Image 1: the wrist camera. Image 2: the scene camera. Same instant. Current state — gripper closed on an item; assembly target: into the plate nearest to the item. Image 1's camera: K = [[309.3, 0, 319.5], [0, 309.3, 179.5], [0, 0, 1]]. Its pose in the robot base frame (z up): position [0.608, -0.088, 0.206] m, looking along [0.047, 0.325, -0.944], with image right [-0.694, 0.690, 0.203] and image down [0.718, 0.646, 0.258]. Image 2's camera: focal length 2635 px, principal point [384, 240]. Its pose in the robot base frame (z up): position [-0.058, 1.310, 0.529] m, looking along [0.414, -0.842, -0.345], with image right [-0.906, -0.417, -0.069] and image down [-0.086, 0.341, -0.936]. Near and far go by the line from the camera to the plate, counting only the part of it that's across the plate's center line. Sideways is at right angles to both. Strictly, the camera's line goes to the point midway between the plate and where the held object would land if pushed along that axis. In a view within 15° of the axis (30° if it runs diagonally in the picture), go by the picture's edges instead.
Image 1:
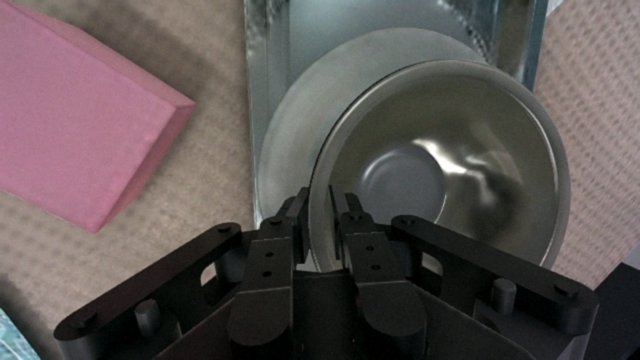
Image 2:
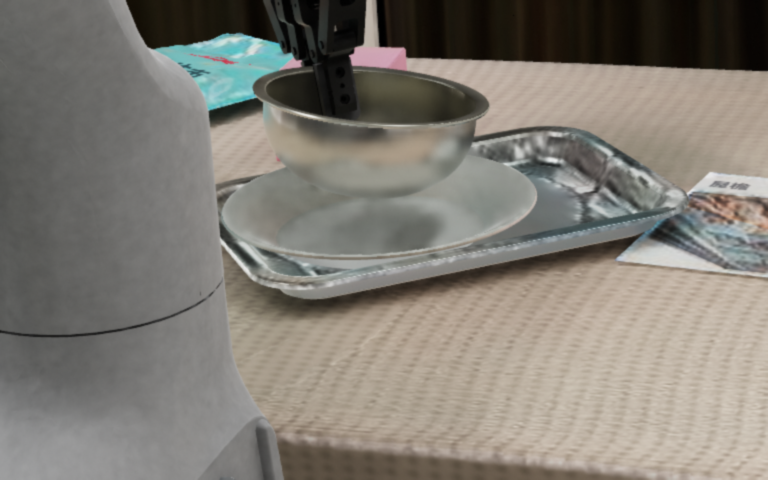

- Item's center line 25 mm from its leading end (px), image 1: [420, 200]
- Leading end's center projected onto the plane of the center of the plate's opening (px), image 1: [392, 189]
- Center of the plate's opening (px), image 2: [377, 200]
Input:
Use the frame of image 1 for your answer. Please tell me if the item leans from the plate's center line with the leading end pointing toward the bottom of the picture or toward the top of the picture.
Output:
Down
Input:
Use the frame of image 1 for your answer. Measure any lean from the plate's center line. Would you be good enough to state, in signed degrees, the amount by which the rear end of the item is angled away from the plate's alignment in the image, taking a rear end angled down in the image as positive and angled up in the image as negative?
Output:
-7.7°
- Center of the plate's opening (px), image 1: [399, 179]
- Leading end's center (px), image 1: [399, 193]
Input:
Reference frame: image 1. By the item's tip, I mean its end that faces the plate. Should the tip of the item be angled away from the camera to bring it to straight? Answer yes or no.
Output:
no
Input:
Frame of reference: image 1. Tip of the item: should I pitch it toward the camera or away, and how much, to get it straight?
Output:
Toward, 4.8°
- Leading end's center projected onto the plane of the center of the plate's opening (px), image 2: [365, 199]
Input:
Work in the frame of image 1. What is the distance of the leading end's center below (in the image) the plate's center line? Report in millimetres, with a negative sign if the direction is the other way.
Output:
7.5
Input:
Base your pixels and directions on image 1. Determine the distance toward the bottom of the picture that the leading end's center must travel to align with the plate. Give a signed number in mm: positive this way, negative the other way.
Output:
-7.5
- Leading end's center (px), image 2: [364, 182]
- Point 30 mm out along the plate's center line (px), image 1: [423, 193]
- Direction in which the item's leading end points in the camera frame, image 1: [-0.20, -0.10, 0.97]
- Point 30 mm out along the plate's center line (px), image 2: [374, 151]
